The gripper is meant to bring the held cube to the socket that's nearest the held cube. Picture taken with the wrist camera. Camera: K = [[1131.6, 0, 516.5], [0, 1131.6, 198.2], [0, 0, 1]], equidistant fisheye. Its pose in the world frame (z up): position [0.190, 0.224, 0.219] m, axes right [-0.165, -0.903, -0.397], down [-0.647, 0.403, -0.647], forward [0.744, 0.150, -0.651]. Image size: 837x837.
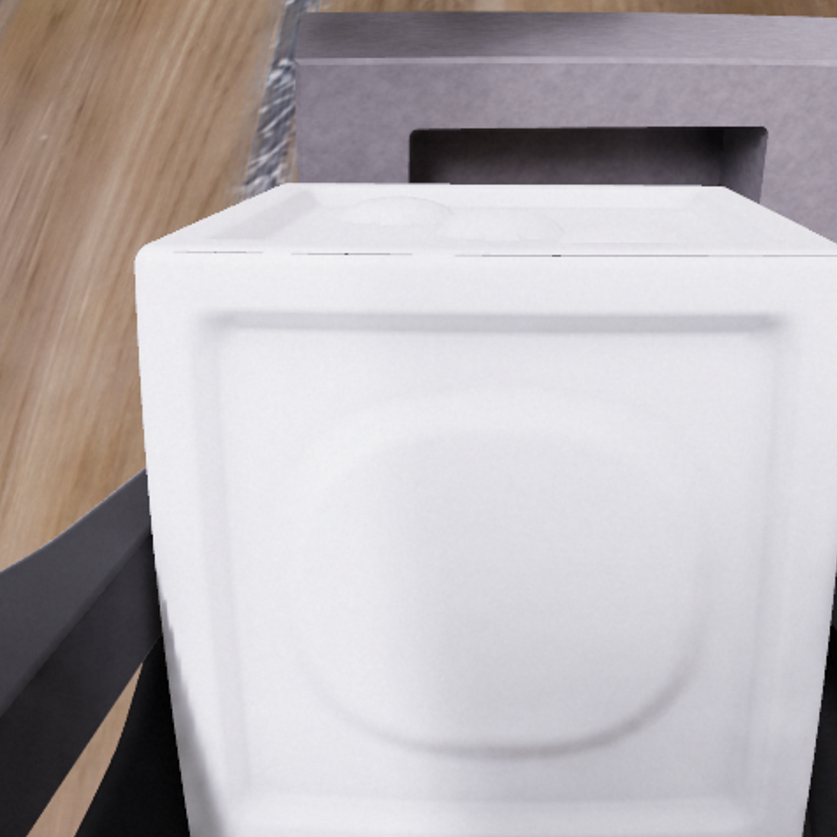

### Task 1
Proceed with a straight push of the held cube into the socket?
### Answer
Not yet. Tilt the held cube's rear end 3° right and 18° to the far side, pivoting on its leading end. Shift the held cube 15.3 mm right and 10.6 mm to the far side. Then slide it straight in.
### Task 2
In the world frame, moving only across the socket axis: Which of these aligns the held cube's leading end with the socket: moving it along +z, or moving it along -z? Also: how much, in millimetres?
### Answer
-z, 12.7 mm
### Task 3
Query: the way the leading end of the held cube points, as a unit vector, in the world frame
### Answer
[0.81, 0.11, -0.58]
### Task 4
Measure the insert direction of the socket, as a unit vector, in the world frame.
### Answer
[0.95, 0.11, -0.29]
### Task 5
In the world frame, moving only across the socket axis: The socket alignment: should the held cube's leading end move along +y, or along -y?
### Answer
-y
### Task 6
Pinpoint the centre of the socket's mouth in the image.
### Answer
(584, 294)
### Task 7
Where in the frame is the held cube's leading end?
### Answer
(501, 406)
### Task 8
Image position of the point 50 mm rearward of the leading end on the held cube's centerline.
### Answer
(494, 584)
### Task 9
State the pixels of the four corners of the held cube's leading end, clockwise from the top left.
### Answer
(278, 182), (728, 185), (709, 603), (294, 599)
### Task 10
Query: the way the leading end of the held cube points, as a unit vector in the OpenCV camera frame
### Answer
[0.00, -0.10, 0.99]
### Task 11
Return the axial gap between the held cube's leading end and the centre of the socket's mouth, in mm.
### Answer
38.0 mm
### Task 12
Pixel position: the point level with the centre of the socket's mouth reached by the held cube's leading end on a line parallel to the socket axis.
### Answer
(468, 268)
